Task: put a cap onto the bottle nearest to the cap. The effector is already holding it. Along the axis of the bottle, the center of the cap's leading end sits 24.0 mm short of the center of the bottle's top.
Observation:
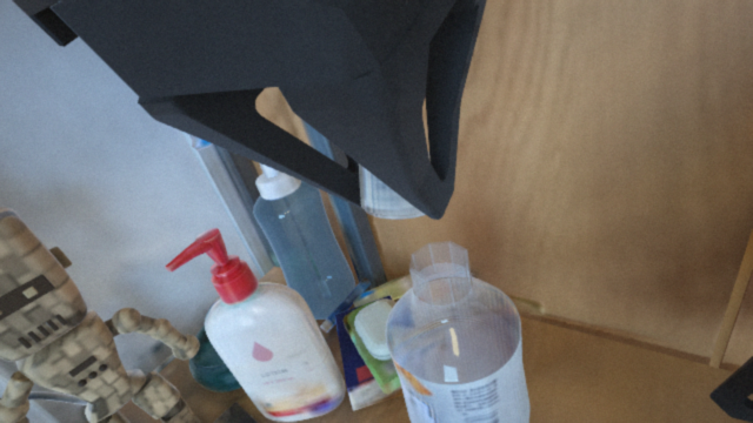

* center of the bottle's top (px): x=438, y=259
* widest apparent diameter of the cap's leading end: 74 px
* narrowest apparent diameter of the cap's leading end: 22 px
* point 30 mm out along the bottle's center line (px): x=425, y=193
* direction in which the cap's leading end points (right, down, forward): [0.07, 0.95, 0.31]
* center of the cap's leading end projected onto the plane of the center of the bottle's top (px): x=413, y=257
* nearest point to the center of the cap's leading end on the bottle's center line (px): x=428, y=208
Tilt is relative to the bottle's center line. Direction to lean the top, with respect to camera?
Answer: Toward the camera.
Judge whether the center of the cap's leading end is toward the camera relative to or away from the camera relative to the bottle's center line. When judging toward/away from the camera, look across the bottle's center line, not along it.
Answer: away
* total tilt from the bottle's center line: 17°
